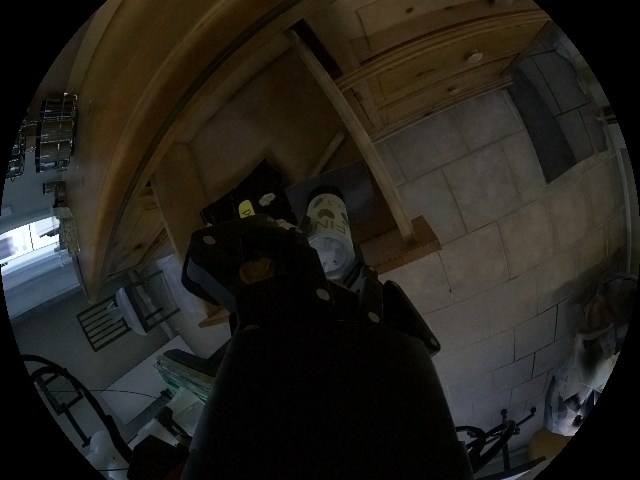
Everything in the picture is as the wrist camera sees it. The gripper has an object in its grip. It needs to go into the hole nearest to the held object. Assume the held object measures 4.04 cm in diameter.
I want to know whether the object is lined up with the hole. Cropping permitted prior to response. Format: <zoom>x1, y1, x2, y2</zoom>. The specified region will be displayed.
<zoom>270, 170, 400, 300</zoom>
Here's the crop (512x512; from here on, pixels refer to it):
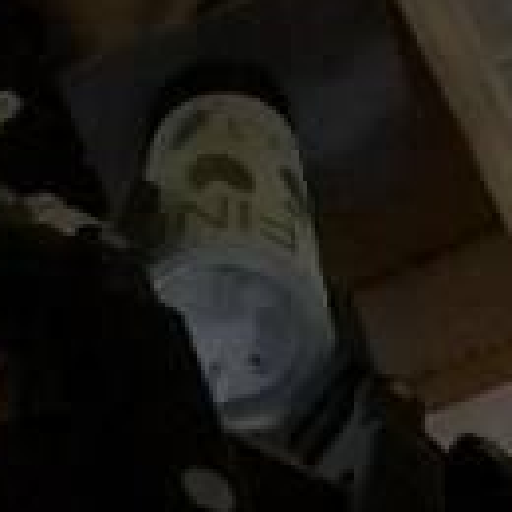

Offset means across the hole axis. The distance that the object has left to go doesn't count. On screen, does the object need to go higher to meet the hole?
Yes

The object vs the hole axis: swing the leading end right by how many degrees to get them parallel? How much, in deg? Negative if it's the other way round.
-3

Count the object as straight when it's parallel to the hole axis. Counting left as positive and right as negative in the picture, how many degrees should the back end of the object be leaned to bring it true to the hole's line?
-3°

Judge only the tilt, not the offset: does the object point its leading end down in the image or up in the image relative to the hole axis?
up
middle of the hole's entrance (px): (219, 136)
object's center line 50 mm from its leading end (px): (222, 243)
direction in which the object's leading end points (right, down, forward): [0.03, -0.48, 0.88]
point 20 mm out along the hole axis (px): (222, 150)
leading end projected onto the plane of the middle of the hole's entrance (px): (221, 146)
